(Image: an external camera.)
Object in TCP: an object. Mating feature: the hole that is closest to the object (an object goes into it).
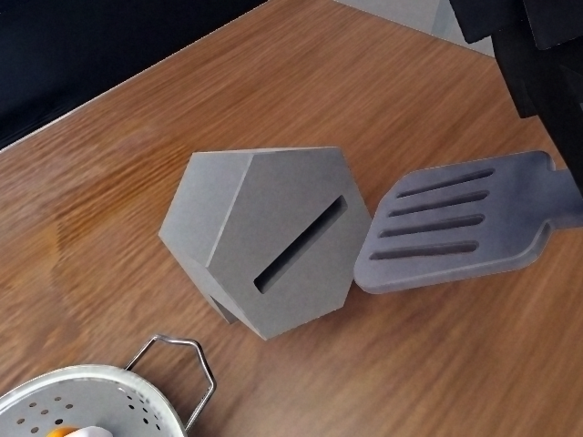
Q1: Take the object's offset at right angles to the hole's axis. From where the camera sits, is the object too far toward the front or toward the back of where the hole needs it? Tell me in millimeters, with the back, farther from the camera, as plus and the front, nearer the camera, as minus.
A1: +1.7 mm
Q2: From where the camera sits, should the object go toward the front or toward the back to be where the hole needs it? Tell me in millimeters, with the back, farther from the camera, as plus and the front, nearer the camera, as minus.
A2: -1.7 mm
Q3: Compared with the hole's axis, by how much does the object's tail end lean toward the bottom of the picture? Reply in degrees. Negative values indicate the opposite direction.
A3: -18
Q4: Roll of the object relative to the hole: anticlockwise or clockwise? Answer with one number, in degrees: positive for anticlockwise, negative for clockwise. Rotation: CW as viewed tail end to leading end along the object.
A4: 8
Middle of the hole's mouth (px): (304, 241)
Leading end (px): (370, 230)
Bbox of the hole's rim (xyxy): [252, 193, 348, 295]
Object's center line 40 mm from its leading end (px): (547, 201)
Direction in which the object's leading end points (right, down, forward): [-0.61, 0.16, 0.78]
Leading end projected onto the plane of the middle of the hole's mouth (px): (315, 217)
